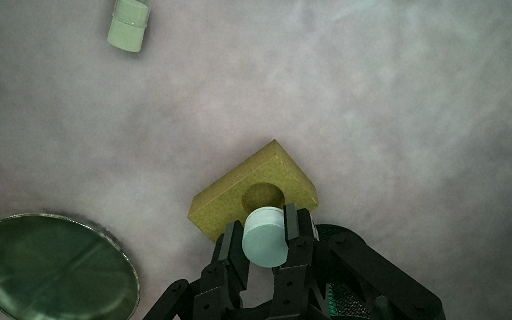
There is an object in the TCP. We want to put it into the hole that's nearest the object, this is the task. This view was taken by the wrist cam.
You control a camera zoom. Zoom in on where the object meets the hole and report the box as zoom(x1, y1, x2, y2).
zoom(210, 160, 330, 280)
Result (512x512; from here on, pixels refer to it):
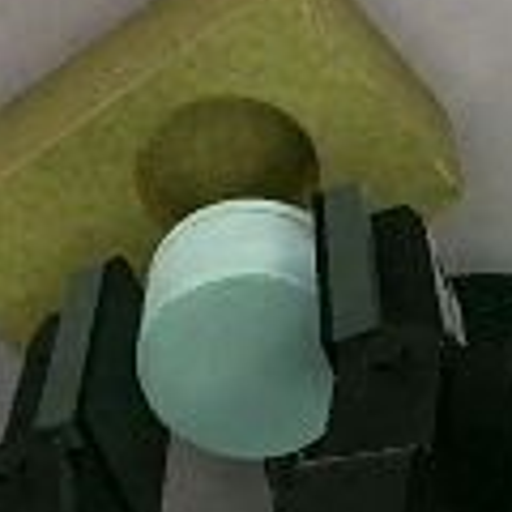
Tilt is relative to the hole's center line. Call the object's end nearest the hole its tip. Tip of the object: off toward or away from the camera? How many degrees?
Away, 7°
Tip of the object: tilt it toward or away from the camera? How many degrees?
Toward, 7°
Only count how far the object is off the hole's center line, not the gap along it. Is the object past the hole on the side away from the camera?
No
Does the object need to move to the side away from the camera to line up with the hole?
Yes
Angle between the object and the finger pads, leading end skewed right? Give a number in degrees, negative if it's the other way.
0
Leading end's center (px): [252, 293]
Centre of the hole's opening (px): [226, 175]
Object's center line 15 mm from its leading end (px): [247, 350]
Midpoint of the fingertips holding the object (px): [241, 304]
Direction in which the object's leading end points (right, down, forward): [0.07, -0.33, 0.94]
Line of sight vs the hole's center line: 33 deg
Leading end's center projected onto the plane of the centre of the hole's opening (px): [250, 159]
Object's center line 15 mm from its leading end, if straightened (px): [253, 362]
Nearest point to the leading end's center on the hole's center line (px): [224, 311]
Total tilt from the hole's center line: 8 deg
